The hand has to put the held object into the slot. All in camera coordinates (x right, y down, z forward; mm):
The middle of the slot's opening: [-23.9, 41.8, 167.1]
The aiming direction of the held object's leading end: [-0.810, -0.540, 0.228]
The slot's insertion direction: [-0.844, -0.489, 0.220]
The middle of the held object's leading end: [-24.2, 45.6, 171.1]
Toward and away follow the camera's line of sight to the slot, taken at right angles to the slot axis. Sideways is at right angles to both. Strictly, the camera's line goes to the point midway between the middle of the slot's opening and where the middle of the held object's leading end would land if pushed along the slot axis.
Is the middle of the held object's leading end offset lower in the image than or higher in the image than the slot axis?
Lower

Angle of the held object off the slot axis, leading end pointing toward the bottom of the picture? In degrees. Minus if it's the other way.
-3.5

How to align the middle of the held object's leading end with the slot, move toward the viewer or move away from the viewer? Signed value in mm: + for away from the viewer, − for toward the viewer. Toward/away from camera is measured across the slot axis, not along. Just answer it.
-5.1
